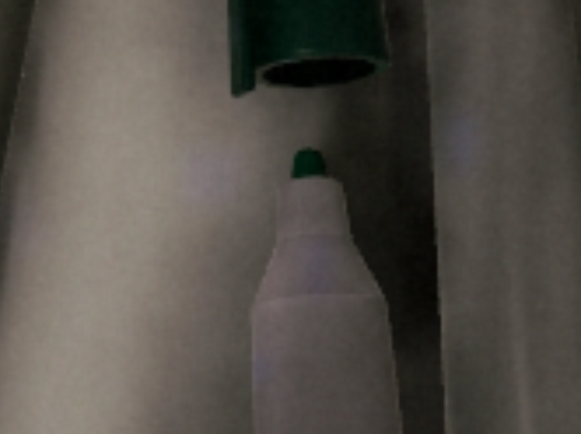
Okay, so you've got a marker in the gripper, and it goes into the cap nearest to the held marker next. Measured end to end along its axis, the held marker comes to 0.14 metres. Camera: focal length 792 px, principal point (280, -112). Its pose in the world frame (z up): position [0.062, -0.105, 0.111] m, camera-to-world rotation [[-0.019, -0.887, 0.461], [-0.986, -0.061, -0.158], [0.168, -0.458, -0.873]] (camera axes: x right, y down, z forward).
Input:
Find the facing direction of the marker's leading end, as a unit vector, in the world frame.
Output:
[0.98, 0.00, -0.17]

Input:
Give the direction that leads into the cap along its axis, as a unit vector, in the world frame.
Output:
[1.00, 0.05, 0.01]

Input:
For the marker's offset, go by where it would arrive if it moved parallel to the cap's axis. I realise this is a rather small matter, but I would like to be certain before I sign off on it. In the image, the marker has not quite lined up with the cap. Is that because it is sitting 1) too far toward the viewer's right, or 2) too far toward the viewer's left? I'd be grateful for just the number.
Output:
2

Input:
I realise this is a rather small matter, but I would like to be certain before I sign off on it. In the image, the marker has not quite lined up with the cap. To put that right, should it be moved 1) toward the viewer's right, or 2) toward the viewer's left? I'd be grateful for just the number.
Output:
1

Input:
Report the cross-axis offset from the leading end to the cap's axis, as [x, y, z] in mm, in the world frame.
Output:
[0.1, -2.6, -1.8]

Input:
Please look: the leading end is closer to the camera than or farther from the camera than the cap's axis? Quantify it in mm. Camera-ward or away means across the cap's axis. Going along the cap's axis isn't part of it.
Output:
Closer, 2.3 mm

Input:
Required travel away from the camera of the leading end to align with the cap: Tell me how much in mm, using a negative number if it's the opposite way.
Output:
2.3

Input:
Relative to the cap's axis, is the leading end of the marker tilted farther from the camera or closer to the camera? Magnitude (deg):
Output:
Farther, 11°

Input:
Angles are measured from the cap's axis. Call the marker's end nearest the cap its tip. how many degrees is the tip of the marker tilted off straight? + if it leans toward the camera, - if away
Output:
-11°

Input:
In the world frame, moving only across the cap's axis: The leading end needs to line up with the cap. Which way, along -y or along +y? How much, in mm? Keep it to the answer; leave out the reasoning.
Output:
-y, 2.6 mm
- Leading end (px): (307, 149)
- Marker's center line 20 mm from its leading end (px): (322, 352)
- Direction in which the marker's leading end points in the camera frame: [-0.05, -0.79, 0.61]
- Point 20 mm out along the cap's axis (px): (334, 254)
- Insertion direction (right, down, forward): [-0.06, -0.89, 0.45]
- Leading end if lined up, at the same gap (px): (326, 151)
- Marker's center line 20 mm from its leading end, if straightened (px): (322, 353)
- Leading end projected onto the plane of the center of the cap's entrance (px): (301, 69)
